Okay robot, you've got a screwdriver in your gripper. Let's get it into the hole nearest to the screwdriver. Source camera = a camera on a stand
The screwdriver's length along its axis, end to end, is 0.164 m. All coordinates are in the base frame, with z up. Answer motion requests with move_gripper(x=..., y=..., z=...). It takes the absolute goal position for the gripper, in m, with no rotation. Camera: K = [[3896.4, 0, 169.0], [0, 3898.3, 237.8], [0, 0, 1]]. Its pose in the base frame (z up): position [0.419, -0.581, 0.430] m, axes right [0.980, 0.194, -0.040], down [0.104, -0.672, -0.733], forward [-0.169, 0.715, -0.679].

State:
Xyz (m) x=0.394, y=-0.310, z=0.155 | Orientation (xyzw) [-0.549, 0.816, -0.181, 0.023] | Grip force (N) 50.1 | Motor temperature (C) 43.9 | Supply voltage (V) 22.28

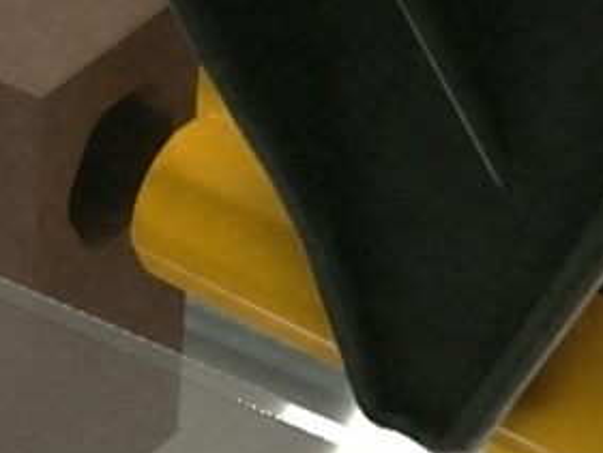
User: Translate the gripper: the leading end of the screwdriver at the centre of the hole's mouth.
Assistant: move_gripper(x=0.387, y=-0.305, z=0.152)
